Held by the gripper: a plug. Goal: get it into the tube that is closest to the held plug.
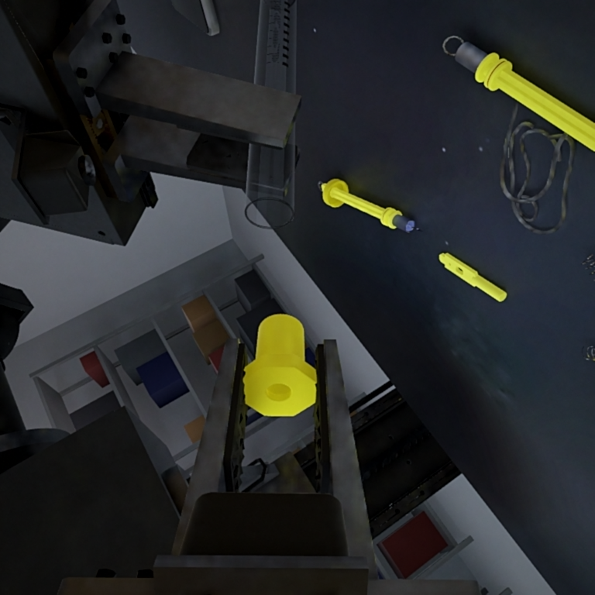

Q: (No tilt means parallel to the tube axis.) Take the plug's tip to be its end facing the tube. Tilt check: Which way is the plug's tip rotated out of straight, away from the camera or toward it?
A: The tip is rotated 24° away from the camera.
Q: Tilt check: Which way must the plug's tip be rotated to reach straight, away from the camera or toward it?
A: The tip must be rotated 24° toward the camera.
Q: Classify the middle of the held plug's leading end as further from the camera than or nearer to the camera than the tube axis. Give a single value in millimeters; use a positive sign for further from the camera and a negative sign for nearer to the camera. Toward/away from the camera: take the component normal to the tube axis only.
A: 9.6
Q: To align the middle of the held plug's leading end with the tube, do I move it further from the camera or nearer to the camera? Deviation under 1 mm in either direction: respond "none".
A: nearer
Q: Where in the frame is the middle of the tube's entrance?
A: (269, 214)
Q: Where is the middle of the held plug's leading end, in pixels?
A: (281, 330)
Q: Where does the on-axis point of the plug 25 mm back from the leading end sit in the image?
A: (279, 384)
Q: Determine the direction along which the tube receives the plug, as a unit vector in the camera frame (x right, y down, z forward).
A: [0.01, -0.88, 0.47]
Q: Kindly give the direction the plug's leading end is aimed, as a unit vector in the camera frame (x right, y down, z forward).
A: [0.00, -0.62, 0.79]
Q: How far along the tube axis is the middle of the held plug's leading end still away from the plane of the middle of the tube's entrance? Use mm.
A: 43.6 mm
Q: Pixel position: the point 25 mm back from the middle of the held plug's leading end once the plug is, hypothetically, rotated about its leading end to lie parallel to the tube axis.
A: (279, 399)
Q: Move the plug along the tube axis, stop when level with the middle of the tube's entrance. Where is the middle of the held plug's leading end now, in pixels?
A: (283, 230)
